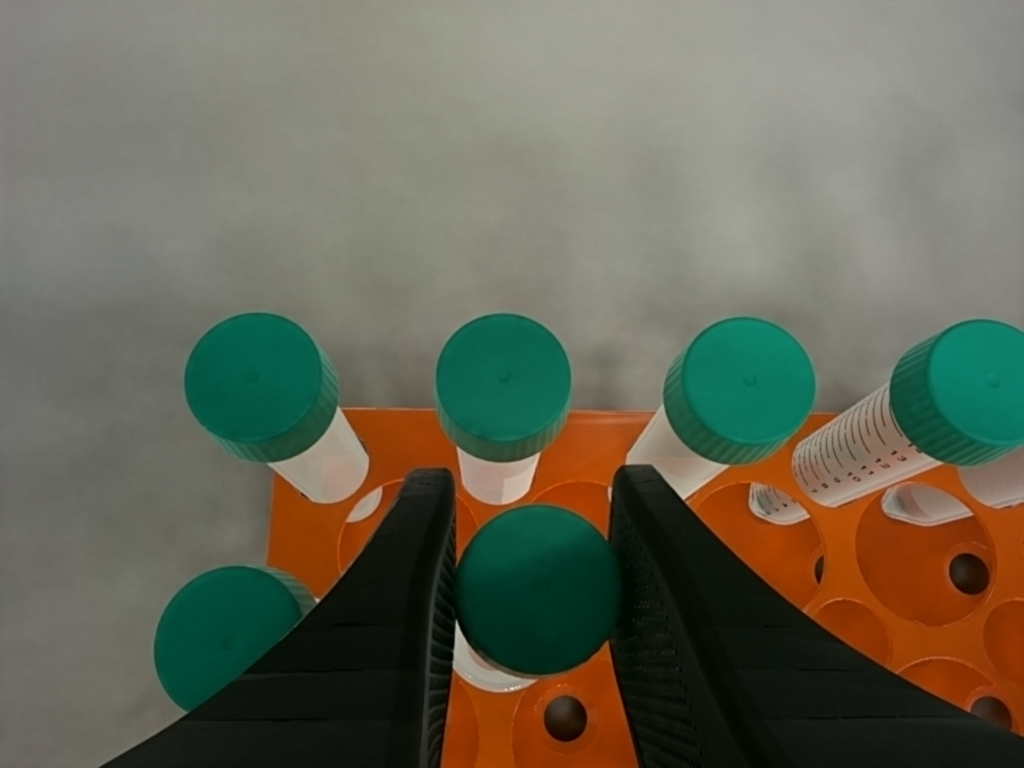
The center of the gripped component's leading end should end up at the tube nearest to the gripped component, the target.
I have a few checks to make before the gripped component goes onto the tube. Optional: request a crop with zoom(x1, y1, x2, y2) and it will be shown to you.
zoom(350, 470, 630, 750)
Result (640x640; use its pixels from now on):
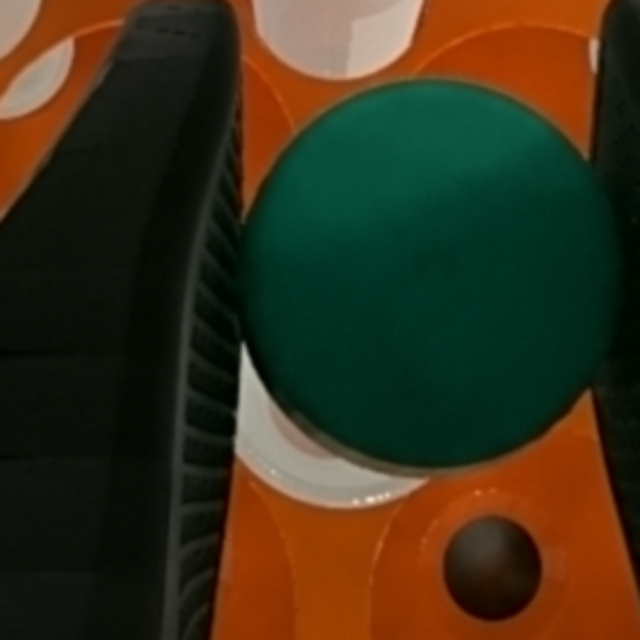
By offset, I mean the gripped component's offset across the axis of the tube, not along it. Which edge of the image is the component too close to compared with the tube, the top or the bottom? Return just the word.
top
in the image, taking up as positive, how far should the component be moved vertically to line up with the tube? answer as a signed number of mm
-4.2 mm
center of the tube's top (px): [346, 358]
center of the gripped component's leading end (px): [422, 280]
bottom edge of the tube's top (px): [346, 509]
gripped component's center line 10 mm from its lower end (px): [432, 268]
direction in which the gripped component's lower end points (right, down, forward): [-0.02, 0.29, 0.96]
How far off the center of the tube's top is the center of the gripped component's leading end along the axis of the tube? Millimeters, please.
Can't tell exactly from nearly end-on: probably 0 to 8 mm. A side view would settle it.
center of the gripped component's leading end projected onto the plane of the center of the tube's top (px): [417, 286]
